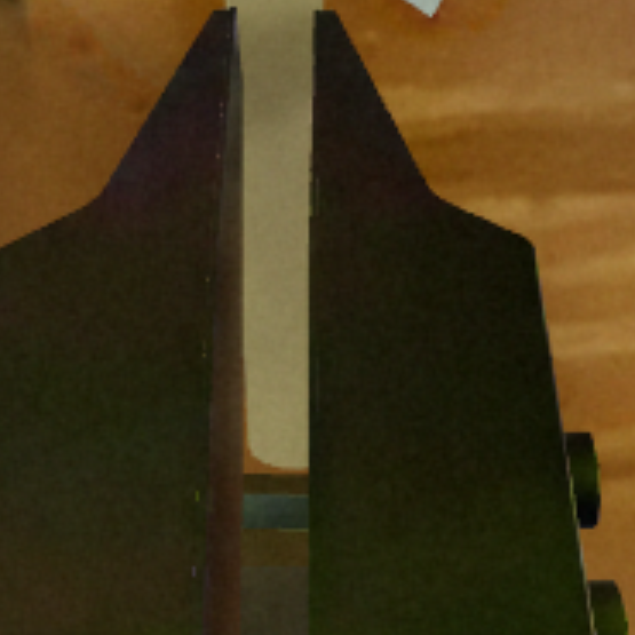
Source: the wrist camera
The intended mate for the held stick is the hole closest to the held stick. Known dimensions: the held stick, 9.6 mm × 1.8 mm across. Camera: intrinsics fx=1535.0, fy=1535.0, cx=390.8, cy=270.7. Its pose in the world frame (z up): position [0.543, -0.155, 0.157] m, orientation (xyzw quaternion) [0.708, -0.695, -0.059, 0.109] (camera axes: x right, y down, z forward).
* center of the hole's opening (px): (256, 511)
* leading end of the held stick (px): (300, 463)
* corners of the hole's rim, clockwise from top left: (197, 493), (318, 496), (315, 528), (192, 526)
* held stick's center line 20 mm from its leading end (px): (291, 301)
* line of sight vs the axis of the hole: 37 degrees
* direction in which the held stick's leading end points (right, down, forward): [0.00, 0.78, 0.63]
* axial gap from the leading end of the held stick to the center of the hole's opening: 3.1 mm
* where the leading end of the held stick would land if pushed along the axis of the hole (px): (301, 483)
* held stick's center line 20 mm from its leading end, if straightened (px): (292, 316)
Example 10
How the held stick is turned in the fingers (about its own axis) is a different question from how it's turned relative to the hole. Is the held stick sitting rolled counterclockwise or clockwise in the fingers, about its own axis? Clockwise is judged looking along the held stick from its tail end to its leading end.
counterclockwise
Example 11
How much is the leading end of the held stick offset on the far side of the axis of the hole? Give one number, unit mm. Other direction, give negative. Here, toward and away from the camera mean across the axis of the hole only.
2.8
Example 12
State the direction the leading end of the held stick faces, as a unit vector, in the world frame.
[-0.90, -0.06, -0.42]
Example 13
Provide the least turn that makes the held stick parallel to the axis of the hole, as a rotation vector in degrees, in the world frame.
[0, -5, 0]
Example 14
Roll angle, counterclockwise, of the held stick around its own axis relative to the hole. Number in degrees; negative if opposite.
9
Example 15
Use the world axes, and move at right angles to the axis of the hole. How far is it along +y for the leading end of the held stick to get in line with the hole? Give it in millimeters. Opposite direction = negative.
4.3
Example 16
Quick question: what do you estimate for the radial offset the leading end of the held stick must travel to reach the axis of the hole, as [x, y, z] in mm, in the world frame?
[-1.8, 4.3, 2.5]
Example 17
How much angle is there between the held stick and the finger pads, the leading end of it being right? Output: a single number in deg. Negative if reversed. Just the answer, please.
0
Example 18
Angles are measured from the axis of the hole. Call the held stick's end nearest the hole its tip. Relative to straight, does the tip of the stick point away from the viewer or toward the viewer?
toward
